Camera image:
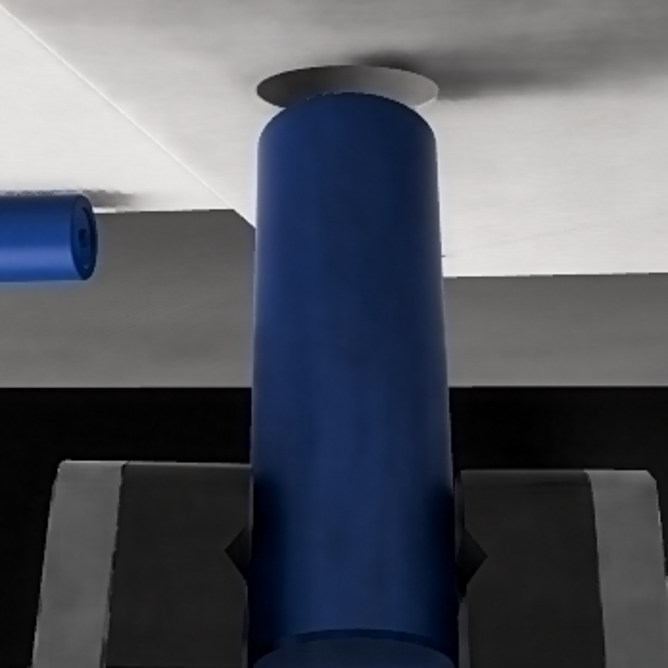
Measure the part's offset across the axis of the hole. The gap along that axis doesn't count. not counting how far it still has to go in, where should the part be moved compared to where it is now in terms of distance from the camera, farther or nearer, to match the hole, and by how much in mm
farther, 4.8 mm
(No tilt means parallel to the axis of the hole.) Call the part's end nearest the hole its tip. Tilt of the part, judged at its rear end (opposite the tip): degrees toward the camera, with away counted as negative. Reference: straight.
25°
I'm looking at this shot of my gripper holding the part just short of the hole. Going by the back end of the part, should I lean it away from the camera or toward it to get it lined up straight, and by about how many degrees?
Away from the camera, 25°
